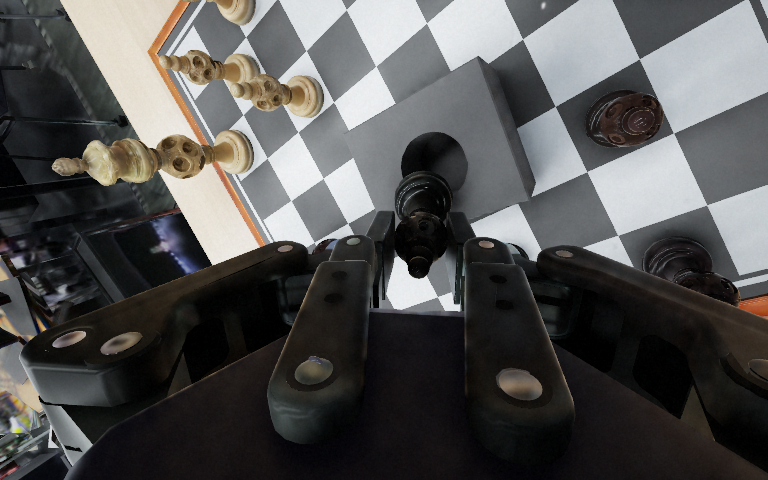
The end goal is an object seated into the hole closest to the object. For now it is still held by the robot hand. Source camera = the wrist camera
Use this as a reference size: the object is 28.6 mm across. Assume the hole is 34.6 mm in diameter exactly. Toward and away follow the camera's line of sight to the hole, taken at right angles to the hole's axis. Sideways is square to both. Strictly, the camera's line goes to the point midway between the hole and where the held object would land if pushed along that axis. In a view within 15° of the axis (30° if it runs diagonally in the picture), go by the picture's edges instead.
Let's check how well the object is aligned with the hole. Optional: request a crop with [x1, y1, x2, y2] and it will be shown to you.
[260, 30, 540, 310]
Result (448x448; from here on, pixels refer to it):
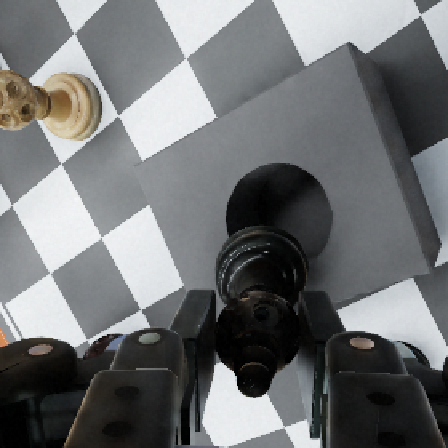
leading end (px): [261, 269]
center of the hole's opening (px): [276, 221]
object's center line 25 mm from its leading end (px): [260, 302]
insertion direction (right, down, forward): [0.43, -0.30, 0.85]
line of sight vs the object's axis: 21°
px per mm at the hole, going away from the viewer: 3.1
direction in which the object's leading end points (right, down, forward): [0.11, -0.47, 0.88]
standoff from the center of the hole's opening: 7.3 mm
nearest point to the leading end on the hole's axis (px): [269, 224]
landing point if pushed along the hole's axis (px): [268, 265]
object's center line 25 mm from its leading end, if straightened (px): [230, 287]
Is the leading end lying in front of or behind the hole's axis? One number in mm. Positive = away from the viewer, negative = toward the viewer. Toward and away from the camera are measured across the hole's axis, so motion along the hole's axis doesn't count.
8.8
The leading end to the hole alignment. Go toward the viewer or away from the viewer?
toward
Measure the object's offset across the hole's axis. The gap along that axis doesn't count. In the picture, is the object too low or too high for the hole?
It's too low in the picture.
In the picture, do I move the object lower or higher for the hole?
Move it higher in the picture.
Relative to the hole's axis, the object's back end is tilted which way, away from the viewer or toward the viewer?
toward
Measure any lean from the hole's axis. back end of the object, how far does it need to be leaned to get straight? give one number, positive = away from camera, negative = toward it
+13°
